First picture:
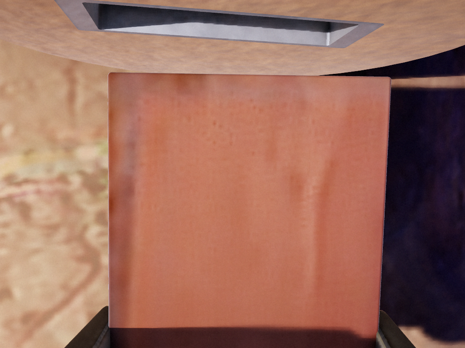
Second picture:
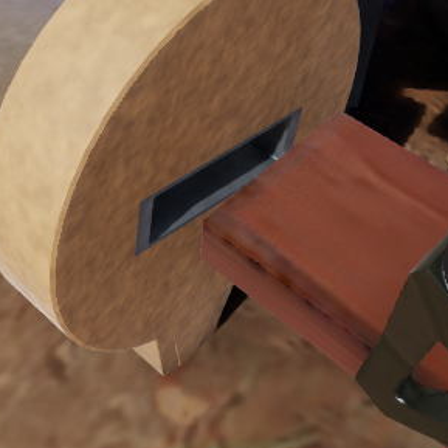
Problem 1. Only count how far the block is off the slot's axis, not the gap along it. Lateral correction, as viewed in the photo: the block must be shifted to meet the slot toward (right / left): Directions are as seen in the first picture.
Left

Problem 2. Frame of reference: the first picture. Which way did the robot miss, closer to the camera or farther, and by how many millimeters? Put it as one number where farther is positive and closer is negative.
-3.4 mm
